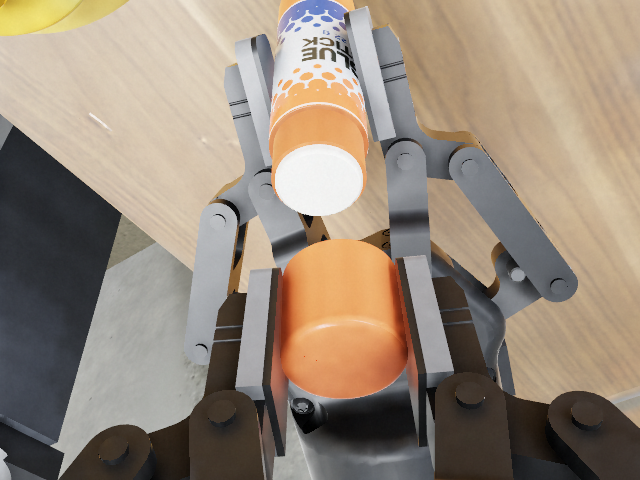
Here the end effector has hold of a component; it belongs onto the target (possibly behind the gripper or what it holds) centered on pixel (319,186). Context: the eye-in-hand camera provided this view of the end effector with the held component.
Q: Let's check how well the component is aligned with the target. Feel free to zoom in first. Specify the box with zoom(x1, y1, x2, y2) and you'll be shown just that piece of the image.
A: zoom(180, 40, 560, 420)
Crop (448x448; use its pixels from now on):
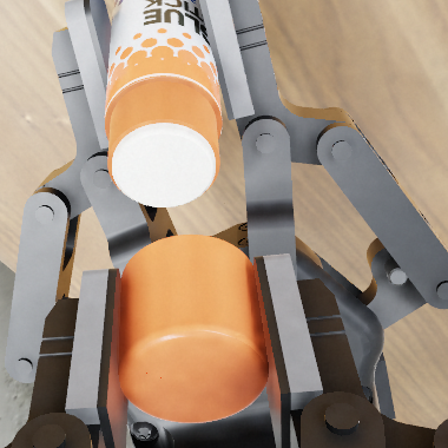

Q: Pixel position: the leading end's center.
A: [188, 284]

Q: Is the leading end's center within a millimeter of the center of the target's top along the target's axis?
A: no

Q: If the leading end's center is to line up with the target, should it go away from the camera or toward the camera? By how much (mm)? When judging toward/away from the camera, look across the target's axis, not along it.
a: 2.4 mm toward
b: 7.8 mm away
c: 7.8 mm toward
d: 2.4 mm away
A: c

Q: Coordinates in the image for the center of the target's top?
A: [164, 172]

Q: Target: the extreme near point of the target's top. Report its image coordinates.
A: [162, 130]

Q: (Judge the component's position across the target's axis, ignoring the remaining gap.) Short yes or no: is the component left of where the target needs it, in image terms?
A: No

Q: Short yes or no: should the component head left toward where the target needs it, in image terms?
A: Yes

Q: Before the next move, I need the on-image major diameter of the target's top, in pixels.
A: 103 px

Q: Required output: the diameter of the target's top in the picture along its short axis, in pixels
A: 79 px

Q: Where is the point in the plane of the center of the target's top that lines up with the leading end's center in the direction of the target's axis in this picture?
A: [183, 198]

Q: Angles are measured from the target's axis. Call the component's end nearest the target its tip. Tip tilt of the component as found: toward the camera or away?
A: As found, the tip is tilted 2.9° away from the camera.

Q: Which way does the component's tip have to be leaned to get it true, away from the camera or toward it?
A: Toward

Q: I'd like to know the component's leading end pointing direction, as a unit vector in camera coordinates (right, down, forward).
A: [-0.02, -0.66, 0.75]

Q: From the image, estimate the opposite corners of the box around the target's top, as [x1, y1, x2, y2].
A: [112, 131, 215, 210]

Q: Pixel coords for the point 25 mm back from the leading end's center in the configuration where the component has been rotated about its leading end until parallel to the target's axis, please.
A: [194, 388]
